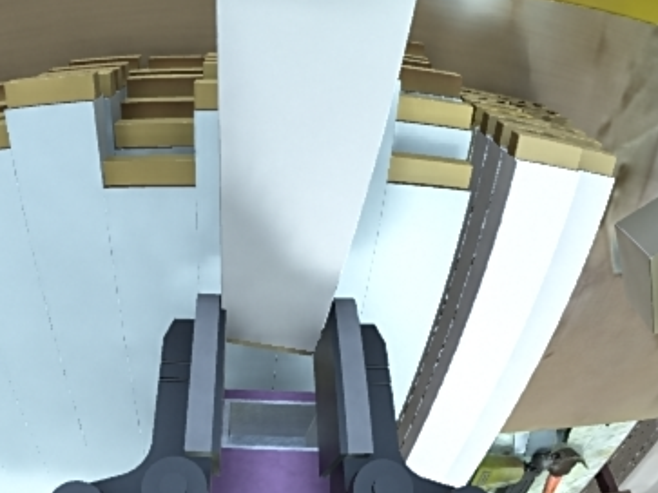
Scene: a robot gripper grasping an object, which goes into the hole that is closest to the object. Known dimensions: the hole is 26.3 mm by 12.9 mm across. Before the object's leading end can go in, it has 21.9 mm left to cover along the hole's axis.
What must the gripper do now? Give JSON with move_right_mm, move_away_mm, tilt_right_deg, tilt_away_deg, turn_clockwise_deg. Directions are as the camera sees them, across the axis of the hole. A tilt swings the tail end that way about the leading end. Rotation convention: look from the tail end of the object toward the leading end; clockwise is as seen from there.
{"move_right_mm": 6.5, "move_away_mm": -13.6, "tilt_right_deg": 0, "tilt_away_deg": 0, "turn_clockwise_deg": -8}
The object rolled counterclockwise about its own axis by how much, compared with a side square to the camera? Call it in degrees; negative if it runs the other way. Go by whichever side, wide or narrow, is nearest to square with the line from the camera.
0
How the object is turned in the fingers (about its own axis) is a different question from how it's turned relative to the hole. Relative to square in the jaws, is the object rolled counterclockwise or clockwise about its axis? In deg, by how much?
clockwise, 9°
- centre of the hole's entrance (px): [275, 424]
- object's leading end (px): [268, 341]
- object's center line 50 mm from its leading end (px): [290, 198]
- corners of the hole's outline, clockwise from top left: [230, 401], [321, 404], [322, 447], [227, 444]
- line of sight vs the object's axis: 29°
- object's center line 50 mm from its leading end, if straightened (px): [288, 199]
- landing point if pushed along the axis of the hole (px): [262, 377]
